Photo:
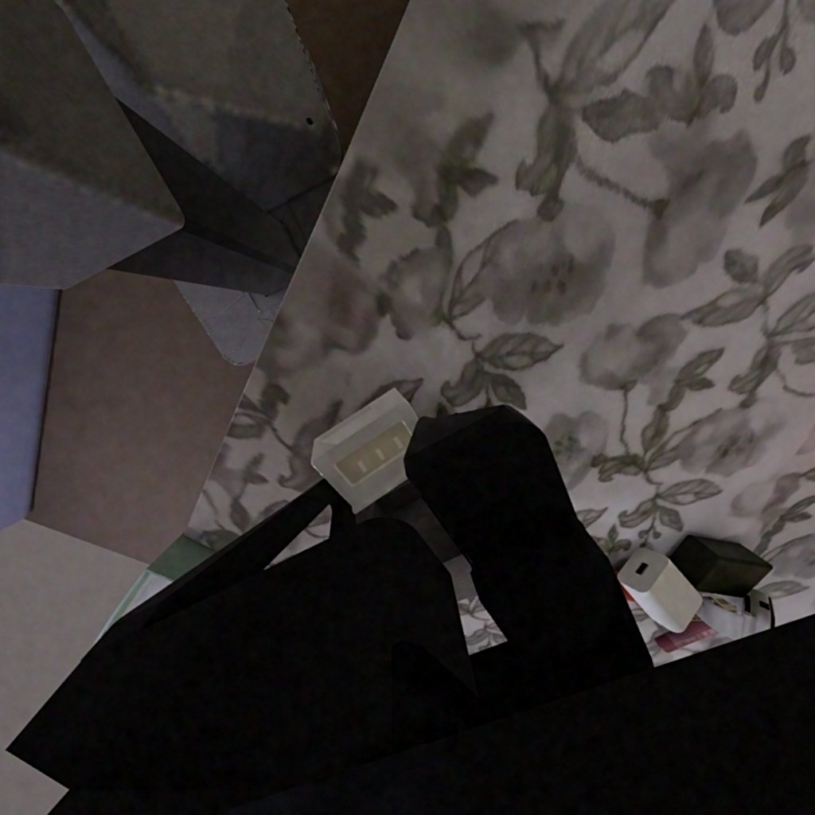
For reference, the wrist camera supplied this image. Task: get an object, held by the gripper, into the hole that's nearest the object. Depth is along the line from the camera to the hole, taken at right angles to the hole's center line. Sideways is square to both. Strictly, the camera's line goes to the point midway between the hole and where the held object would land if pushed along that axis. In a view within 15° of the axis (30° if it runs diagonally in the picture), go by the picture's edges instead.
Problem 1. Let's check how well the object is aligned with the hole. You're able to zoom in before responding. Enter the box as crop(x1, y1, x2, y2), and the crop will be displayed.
crop(330, 400, 550, 620)
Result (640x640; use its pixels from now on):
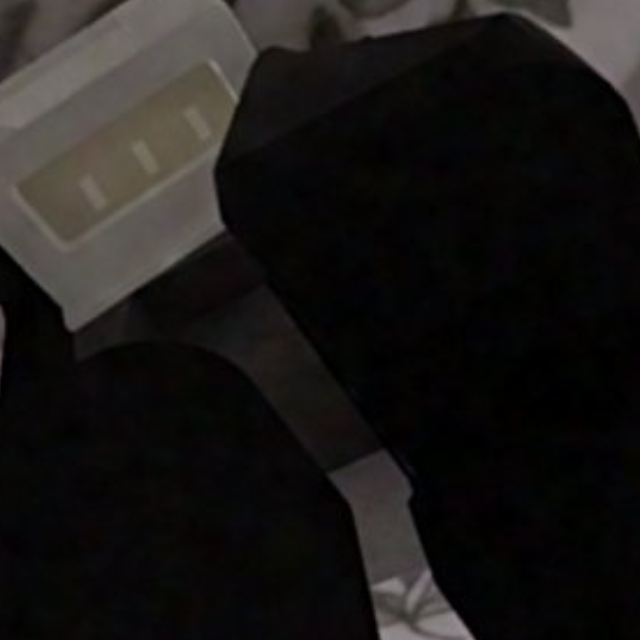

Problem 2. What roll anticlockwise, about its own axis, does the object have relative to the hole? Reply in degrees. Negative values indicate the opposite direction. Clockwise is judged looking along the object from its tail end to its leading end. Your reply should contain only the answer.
13.8

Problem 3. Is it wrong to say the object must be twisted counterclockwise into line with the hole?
Yes

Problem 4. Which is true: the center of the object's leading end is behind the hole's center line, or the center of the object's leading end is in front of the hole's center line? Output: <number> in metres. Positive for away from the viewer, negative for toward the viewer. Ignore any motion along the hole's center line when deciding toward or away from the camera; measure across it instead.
0.0062

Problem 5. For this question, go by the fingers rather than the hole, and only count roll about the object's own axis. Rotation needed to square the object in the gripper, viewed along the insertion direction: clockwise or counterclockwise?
Clockwise

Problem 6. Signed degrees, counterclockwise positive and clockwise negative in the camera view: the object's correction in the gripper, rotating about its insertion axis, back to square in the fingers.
-12.2°

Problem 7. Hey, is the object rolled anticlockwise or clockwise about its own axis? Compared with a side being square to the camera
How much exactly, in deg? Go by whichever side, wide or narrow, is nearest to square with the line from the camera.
clockwise, 9.2 deg

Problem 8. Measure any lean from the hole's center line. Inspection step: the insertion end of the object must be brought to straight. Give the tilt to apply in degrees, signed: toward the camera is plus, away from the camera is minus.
8.0°

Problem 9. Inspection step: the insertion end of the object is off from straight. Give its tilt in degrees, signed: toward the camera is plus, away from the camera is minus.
-8.0°
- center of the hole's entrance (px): (243, 286)
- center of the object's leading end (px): (182, 206)
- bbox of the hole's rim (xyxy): [108, 171, 397, 418]
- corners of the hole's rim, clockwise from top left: (129, 293), (361, 171), (397, 276), (108, 418)
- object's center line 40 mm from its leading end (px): (50, 31)
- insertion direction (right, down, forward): [0.53, 0.79, 0.30]
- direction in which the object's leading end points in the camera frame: [0.48, 0.77, 0.42]
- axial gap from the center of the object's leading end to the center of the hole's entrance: 0.0163 m
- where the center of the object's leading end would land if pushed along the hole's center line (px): (232, 269)
